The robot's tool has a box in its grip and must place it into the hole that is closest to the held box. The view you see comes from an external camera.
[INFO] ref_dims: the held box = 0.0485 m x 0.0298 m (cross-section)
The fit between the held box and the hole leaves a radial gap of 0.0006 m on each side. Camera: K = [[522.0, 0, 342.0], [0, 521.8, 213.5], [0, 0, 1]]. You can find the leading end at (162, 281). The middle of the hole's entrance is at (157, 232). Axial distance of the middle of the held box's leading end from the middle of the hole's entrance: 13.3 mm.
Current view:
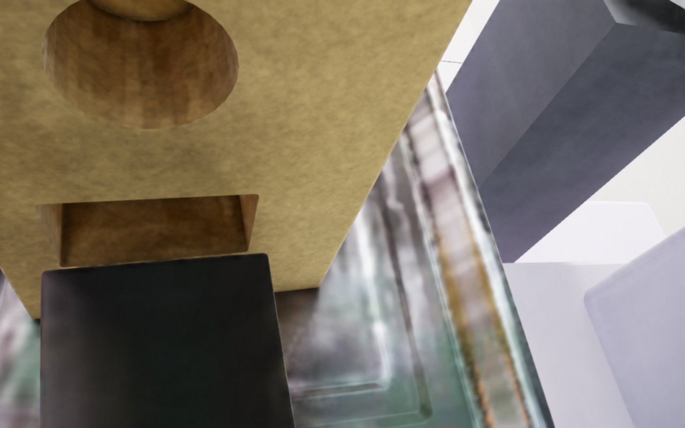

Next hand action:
Tilt the box's tail end 4 deg nearer to the camera, pivoting on its leading end. Twist it 2 deg anticlockwise, as seen from its tail end. Move the box 1.7 mm nearer to the camera. Then guide it straight in.

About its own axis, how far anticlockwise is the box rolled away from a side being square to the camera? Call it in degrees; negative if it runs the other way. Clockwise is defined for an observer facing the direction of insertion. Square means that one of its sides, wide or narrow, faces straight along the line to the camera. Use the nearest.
-3
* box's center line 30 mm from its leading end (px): (172, 407)
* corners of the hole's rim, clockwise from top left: (33, 204), (261, 193), (247, 251), (59, 267)
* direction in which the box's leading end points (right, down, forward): [-0.22, -0.88, 0.41]
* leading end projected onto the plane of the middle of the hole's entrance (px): (159, 235)
